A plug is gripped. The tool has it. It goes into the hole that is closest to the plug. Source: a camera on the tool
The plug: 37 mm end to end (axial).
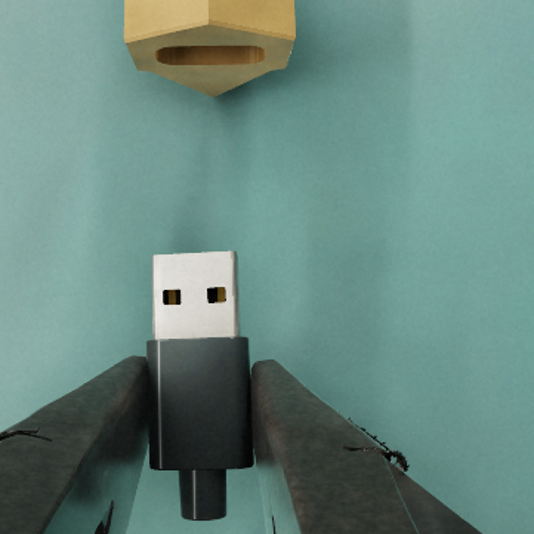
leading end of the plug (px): (195,256)
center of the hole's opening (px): (210,55)
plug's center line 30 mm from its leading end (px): (202,468)
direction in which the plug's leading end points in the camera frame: [-0.04, -0.97, 0.24]
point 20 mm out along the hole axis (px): (211,182)
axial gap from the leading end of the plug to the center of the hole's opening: 31 mm
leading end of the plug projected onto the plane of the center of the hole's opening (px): (193,45)
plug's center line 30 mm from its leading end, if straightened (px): (197,461)
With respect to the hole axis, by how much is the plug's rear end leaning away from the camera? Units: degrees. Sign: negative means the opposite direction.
-10
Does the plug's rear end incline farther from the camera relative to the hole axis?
no
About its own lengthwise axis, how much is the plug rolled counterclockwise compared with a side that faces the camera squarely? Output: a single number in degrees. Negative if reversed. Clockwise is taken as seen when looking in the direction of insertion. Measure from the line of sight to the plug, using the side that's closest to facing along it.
8
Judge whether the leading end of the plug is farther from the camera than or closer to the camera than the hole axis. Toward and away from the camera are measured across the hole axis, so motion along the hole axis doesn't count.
closer
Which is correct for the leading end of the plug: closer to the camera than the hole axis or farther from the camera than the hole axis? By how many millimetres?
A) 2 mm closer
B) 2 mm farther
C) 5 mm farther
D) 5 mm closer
D
